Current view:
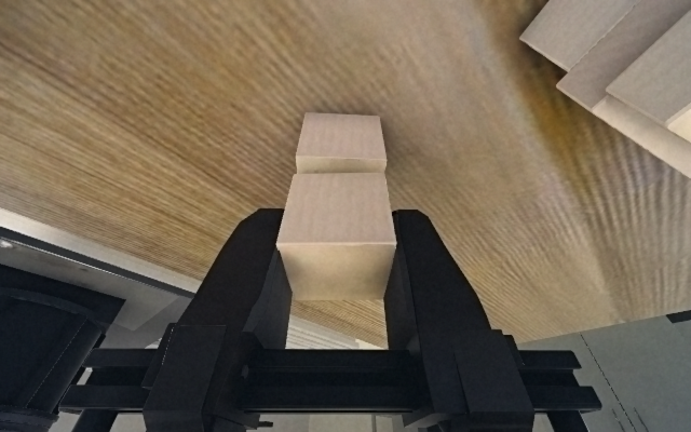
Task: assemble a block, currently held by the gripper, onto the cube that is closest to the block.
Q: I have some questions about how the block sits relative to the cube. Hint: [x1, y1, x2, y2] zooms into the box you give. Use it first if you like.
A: [260, 150, 440, 330]
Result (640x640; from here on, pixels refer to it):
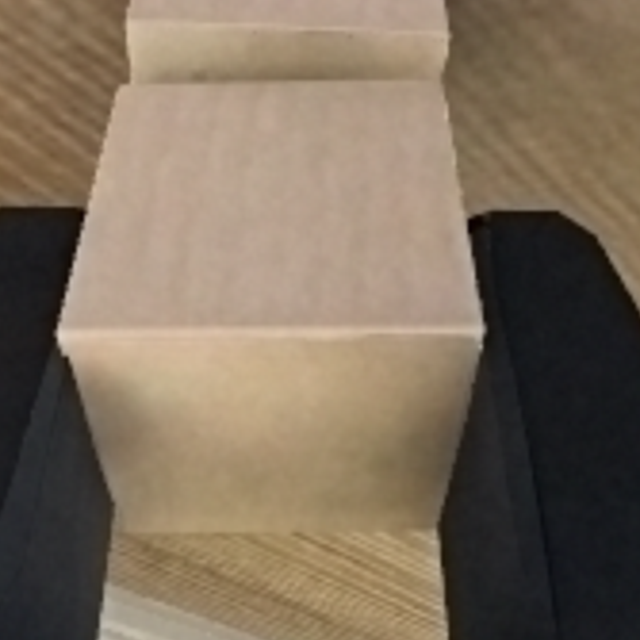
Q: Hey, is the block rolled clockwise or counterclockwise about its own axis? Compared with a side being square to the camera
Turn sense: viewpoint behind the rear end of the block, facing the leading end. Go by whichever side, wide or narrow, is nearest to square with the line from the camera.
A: counterclockwise
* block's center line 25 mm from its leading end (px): [280, 406]
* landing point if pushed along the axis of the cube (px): [285, 163]
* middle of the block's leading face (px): [284, 193]
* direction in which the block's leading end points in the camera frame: [0.00, -0.73, 0.69]
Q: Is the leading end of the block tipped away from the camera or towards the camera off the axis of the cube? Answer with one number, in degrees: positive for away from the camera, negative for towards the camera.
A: +1
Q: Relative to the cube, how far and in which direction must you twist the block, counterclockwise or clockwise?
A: Twist it 4° clockwise.
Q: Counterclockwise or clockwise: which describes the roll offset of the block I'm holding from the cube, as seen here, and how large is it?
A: Counterclockwise, 4°.
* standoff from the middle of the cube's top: 4.3 mm
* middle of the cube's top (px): [284, 150]
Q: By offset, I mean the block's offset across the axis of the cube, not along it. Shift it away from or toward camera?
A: Toward
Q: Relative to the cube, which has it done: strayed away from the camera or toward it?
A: away
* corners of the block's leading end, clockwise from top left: [116, 78], [442, 73], [418, 285], [159, 287]
